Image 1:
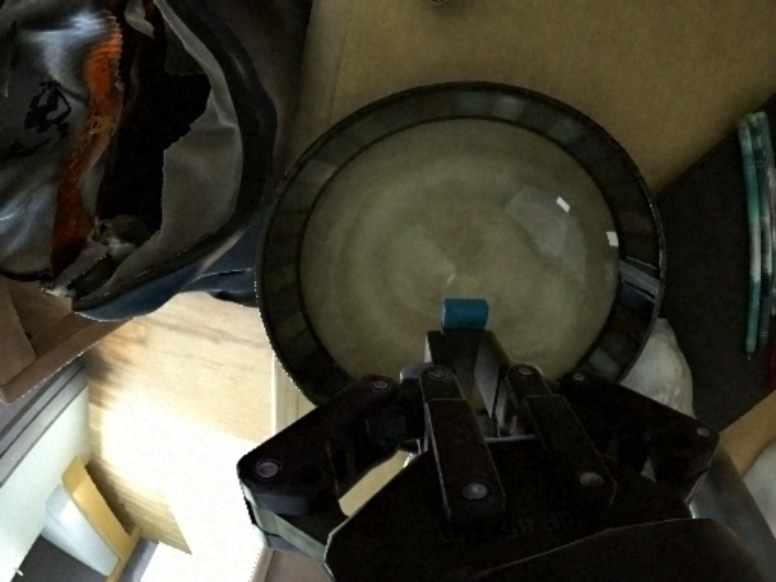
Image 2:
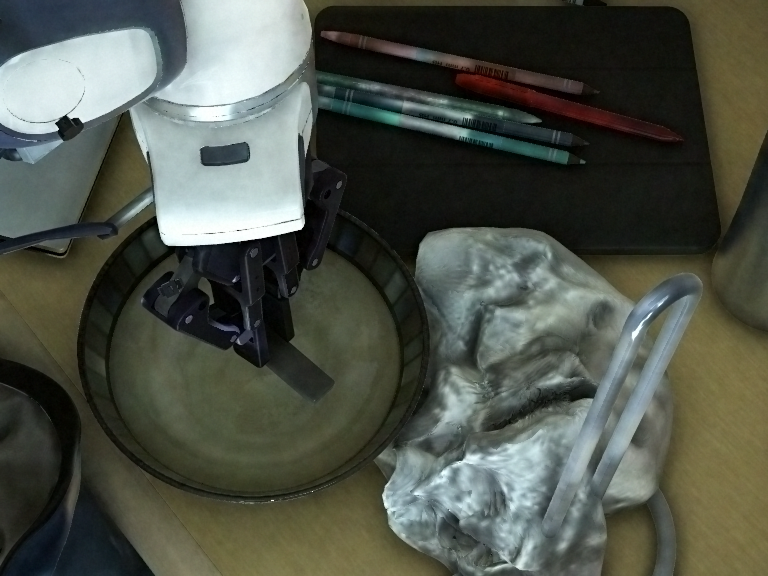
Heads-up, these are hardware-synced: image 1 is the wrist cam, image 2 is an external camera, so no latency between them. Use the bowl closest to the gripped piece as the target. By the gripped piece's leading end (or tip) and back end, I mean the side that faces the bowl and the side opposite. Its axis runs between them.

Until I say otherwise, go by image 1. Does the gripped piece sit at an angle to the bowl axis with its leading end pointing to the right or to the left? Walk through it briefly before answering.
Leading end at (456, 363)
10 mm back along its center line: (458, 378)
If it were straight, that would be at (457, 377)
The difference has a component of 1.3 px to the right
At about 2.27 px/mm, that's 1.3 / 2.27 = 0.6 mm
Its back end leans asin(0.6 / 10) = 3° that way, so its leading end points to the left
=> left
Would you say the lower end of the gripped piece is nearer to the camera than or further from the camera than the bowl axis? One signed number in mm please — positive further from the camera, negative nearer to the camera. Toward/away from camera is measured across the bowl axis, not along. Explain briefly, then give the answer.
Image 1: leading end at (456, 363), bowl at (467, 316)
Image 2: leading end at (276, 356), bowl at (254, 337)
Let g be the gap along the axis, d the offset away from image 1's camera, and s the offset to the right in image 1
s ≈ -7.5 mm
In image 1 it looks 20.6 mm out along the axis: 0.52 g + 0.85 d + 0.03 s = 20.6
In image 2 it looks -11.4 mm out along the axis: 0.46 g - 0.5 d + 0.73 s = -11.4
Solving: g = 8.3 mm, d = 19.4 mm
=> +19.4
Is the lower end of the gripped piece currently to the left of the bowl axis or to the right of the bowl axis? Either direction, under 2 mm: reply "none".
left
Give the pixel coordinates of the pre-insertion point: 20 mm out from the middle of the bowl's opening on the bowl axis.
(471, 341)
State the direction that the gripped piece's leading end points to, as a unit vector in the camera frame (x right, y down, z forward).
[0.03, -0.52, 0.86]
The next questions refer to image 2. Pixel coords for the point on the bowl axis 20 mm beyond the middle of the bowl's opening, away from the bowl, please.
(253, 320)
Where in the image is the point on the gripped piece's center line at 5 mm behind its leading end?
(277, 352)
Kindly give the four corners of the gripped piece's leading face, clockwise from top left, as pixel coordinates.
(219, 326), (241, 306), (334, 386), (313, 407)
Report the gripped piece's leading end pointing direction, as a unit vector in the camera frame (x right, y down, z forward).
[-0.14, 0.49, 0.86]
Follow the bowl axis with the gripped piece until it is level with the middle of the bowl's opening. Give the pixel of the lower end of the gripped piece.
(276, 362)
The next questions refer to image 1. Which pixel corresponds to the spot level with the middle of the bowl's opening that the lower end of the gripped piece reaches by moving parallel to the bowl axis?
(455, 352)
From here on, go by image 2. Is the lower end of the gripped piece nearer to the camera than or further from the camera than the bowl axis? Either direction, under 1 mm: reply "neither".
nearer
